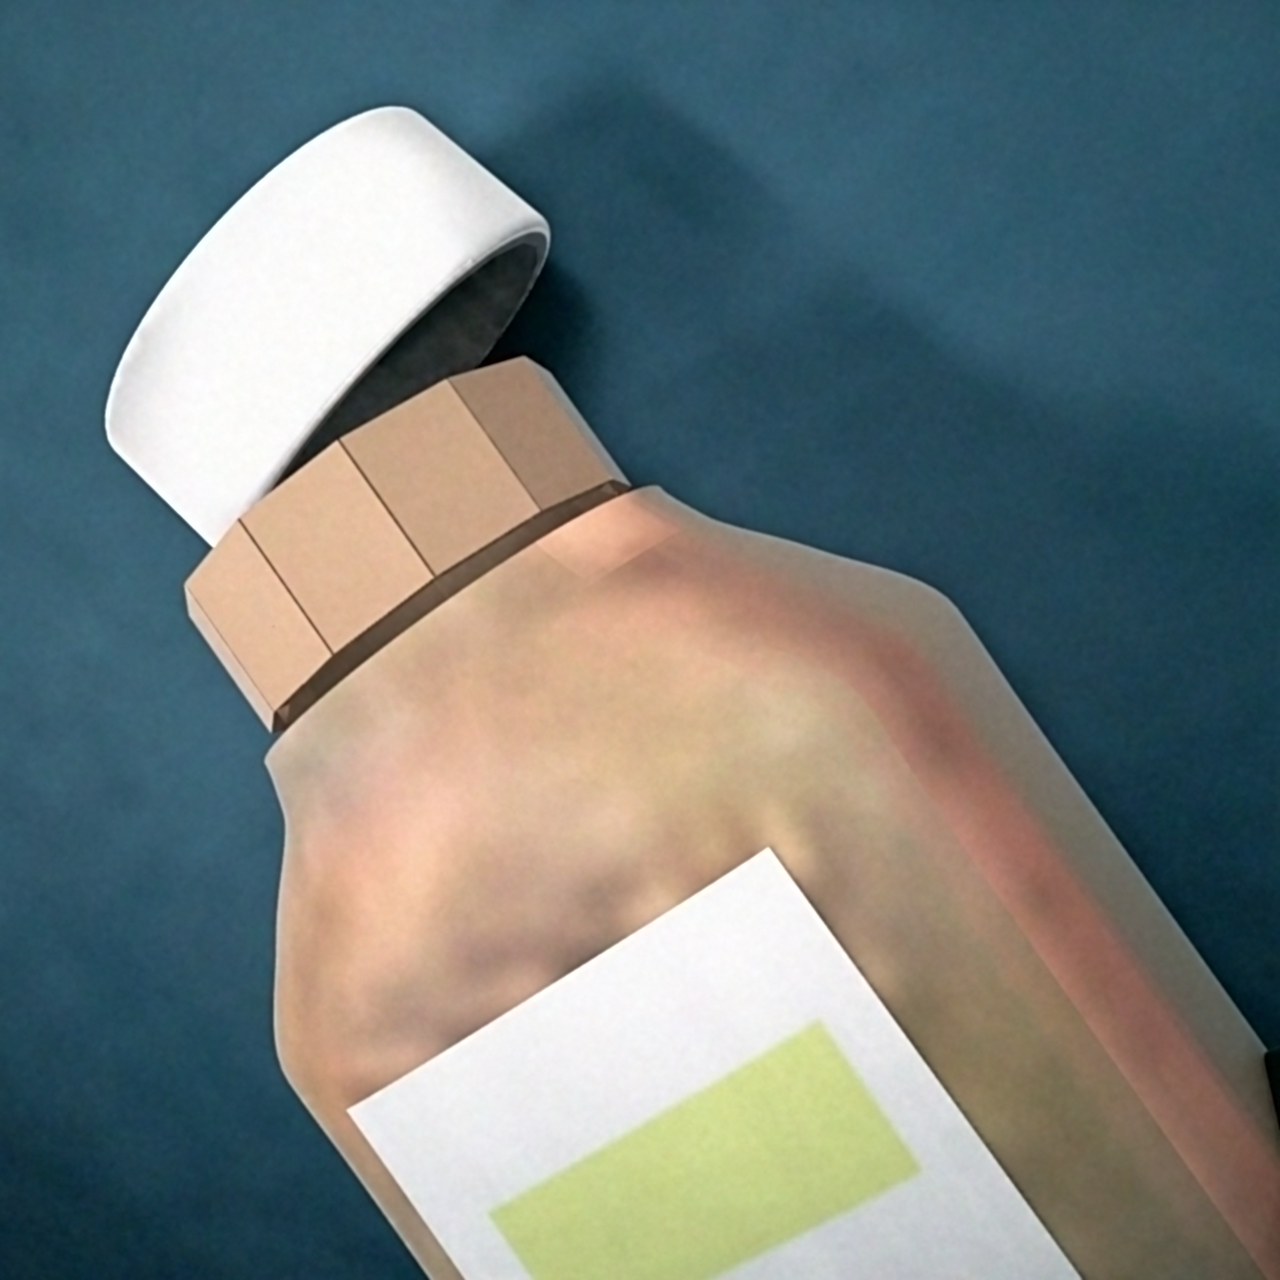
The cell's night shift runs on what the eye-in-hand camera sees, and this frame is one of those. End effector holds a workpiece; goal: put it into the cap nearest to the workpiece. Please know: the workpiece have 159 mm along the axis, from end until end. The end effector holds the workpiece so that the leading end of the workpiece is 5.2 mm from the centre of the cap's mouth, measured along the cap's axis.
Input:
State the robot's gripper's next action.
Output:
Swing the workpiece's rear end 12° toward the top of the picture and 6° away from the viewer, pivoting on its leading end. Move the workpiece 7.3 mm toward the top of the picture and 10.5 mm away from the viewer. Then slide it straight in.
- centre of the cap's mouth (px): (400, 403)
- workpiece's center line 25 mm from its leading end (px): (546, 738)
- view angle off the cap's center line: 79°
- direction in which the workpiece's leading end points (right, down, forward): [-0.58, -0.81, 0.04]
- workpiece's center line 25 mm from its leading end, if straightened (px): (596, 693)
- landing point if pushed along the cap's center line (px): (325, 449)
